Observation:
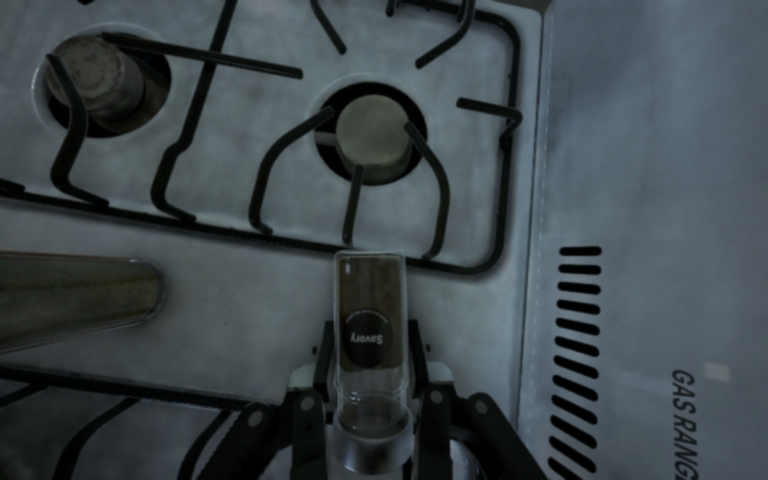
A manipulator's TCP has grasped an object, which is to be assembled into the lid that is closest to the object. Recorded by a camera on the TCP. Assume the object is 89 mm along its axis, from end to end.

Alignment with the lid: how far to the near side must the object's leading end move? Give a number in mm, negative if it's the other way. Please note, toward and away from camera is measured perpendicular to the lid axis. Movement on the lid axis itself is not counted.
1.6

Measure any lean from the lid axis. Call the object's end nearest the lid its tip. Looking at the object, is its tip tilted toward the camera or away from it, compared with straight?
away

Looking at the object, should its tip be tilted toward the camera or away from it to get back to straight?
toward

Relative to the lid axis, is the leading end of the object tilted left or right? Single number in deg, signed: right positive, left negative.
3

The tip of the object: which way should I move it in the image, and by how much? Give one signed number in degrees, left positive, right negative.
3°
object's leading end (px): x=372, y=406
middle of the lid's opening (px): x=373, y=413
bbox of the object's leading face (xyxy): [338, 388, 406, 430]
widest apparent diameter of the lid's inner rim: 70 px
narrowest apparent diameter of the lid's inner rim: 43 px
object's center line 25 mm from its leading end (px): x=371, y=360
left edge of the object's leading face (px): x=338, y=407
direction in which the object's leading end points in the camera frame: [0.02, 0.99, -0.12]
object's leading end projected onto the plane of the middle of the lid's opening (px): x=372, y=411
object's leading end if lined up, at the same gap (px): x=373, y=407
